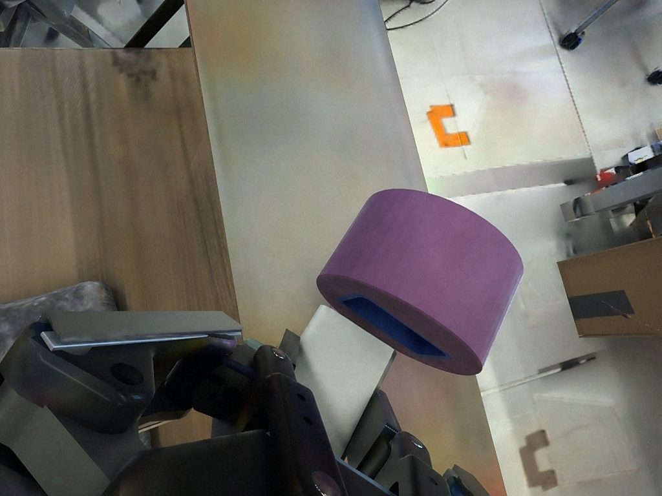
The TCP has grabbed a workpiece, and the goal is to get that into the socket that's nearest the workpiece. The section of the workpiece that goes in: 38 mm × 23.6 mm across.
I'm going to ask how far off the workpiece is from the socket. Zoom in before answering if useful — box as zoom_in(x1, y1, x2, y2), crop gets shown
zoom_in(190, 210, 470, 490)
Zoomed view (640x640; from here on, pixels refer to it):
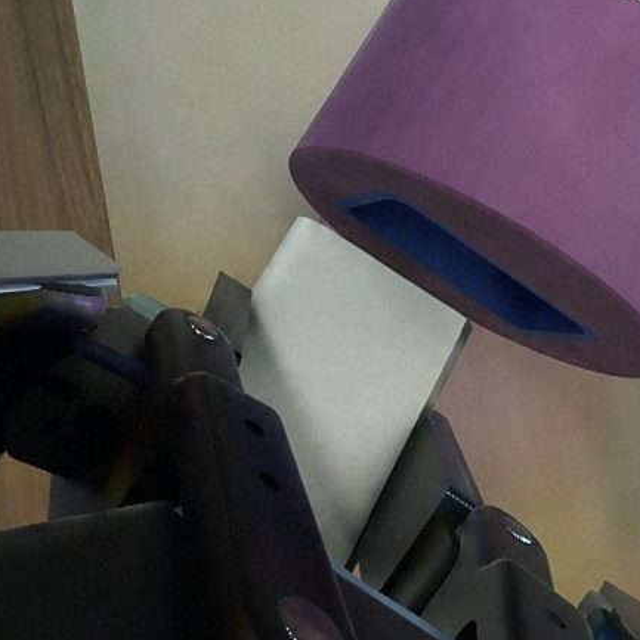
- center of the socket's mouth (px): [461, 268]
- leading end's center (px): [377, 276]
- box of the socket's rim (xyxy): [343, 196, 596, 336]
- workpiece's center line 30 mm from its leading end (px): [296, 420]
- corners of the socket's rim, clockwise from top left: [343, 209], [396, 196], [596, 336], [516, 328]
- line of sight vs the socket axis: 75.9°
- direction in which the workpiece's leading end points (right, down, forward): [0.50, -0.78, 0.38]
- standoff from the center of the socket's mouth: 6.4 mm
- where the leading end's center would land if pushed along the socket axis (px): [393, 248]
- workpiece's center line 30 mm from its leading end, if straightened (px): [294, 420]
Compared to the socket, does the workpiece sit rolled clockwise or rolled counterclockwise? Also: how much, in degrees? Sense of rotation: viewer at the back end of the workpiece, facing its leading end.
counterclockwise, 11.5°
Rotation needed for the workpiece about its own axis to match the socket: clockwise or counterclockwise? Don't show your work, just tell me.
clockwise
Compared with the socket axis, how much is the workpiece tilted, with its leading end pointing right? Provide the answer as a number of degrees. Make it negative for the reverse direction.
-0.5
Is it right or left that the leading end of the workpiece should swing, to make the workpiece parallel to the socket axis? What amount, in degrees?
right, 0.5°
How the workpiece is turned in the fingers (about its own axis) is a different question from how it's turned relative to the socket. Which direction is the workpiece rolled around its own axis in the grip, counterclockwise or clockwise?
counterclockwise
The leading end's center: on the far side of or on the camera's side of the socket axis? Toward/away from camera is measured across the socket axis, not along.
far side
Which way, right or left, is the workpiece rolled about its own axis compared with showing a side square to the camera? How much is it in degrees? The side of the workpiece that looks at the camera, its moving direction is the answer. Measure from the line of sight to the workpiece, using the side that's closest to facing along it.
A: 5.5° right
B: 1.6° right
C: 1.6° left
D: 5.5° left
A
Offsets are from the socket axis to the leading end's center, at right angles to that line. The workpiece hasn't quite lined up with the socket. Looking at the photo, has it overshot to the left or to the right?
It has overshot to the left.
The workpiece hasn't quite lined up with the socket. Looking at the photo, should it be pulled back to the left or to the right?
It should be pulled back to the right.
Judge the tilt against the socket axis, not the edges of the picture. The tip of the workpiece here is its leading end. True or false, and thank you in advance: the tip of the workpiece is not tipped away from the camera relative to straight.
False
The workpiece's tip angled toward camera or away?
away
